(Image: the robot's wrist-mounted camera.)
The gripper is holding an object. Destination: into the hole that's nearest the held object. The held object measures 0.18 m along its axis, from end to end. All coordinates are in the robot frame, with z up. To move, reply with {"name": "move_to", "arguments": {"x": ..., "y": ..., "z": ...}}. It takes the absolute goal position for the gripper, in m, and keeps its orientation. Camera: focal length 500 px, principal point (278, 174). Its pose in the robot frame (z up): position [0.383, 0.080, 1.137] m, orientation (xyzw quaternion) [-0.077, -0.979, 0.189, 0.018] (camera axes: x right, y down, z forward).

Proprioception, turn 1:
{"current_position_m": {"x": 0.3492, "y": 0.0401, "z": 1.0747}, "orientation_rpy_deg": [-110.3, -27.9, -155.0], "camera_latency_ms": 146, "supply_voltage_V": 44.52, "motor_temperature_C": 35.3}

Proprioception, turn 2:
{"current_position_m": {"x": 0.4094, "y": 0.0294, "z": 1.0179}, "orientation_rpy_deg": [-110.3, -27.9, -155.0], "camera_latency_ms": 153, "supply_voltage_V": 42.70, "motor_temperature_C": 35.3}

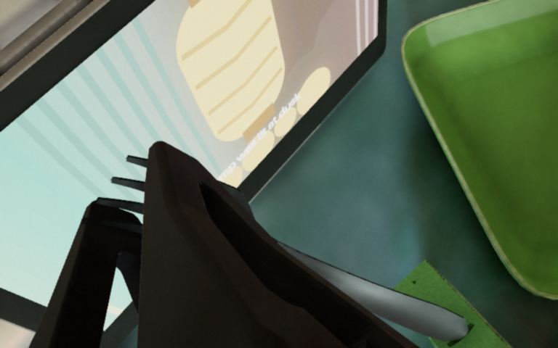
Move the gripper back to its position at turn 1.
{"name": "move_to", "arguments": {"x": 0.3492, "y": 0.0401, "z": 1.0747}}
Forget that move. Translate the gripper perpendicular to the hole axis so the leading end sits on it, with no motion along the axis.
{"name": "move_to", "arguments": {"x": 0.4129, "y": 0.0254, "z": 1.0139}}
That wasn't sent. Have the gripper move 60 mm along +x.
{"name": "move_to", "arguments": {"x": 0.4694, "y": 0.0294, "z": 1.0179}}
